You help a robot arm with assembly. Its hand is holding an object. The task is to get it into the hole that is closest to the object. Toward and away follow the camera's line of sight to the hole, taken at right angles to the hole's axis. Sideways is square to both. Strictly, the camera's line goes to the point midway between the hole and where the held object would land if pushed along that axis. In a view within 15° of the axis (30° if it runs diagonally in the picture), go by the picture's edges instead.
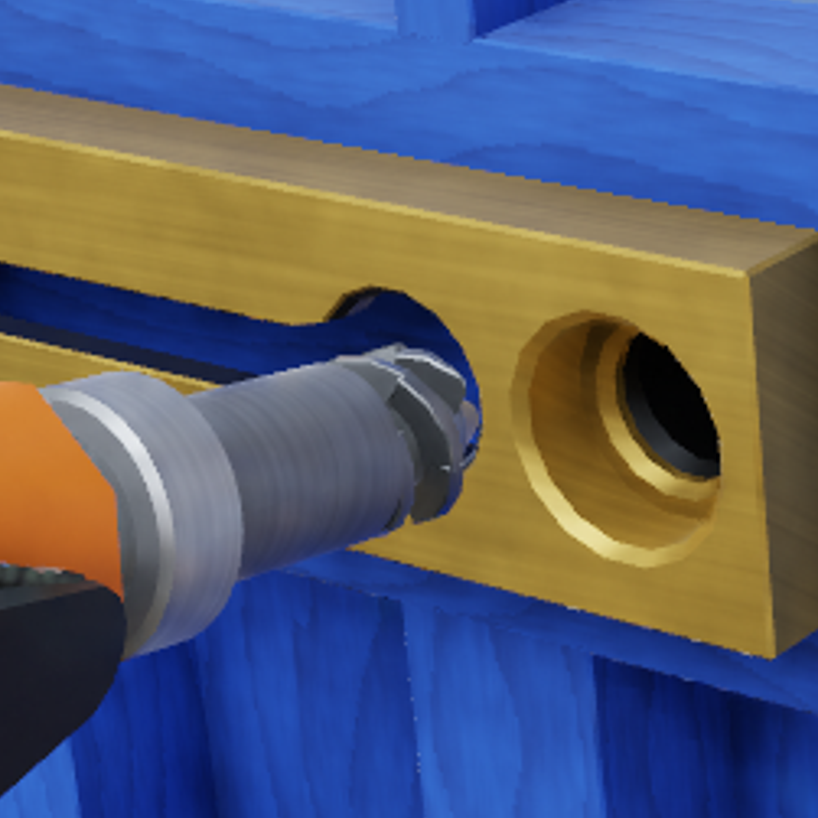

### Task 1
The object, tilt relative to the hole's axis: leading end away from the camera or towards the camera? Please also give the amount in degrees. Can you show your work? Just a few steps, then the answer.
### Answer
Leading end at (468, 416)
30 mm back along its center line: (159, 503)
If it were straight, that would be at (153, 581)
The difference has a component of 36.1 px towards the camera
At about 10.23 px/mm, that's 36.1 / 10.23 = 3.5 mm
Its tail end leans asin(3.5 / 30) = 7° that way, so its leading end points away from the camera
So: 7° away
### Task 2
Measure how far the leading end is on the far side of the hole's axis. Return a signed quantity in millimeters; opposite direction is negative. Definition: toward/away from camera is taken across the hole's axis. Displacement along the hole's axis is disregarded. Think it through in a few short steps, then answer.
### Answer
Leading end at (468, 416), hole at (618, 438)
Gap along the axis ≈ 18.2 mm
Pushed straight in, it lands at (633, 330)
Its miss has a component of 64.9 px towards the camera
Scale that way ≈ 9.92 px/mm
Offset = 64.9 / 9.92 = 6.5 mm
So: -6.5
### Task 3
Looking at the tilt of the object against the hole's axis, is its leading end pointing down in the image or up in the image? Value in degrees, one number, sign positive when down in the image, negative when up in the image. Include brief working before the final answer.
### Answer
Leading end at (468, 416)
30 mm back along its center line: (159, 503)
If it were straight, that would be at (153, 581)
The difference has a component of 65.7 px up in the image
At about 16.28 px/mm, that's 65.7 / 16.28 = 4.0 mm
Its tail end leans asin(4.0 / 30) = 8° that way, so its leading end points down in the image
So: 8
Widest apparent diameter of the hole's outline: 243 px
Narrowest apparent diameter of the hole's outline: 173 px
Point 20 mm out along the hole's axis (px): (438, 538)
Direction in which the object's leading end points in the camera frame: [0.56, -0.14, 0.82]
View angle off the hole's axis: 45°
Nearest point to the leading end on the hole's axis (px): (455, 528)
